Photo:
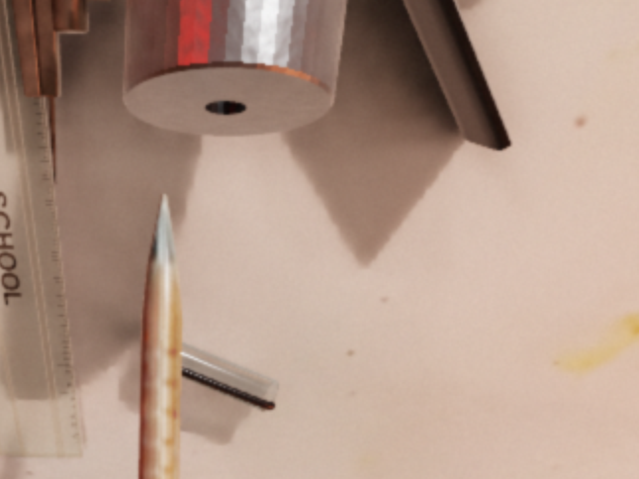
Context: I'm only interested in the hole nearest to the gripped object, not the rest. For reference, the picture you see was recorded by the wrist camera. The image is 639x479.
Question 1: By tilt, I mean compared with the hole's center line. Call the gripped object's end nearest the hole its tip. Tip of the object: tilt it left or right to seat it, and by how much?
Right by 3°

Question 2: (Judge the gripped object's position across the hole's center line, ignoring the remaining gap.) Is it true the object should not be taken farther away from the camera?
No

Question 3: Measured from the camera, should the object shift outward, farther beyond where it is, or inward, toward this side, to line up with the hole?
Outward

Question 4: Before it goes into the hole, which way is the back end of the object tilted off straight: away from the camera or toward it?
The back end is tilted 12° toward the camera.

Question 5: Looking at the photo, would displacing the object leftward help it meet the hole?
No

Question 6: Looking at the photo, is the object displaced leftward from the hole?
Yes
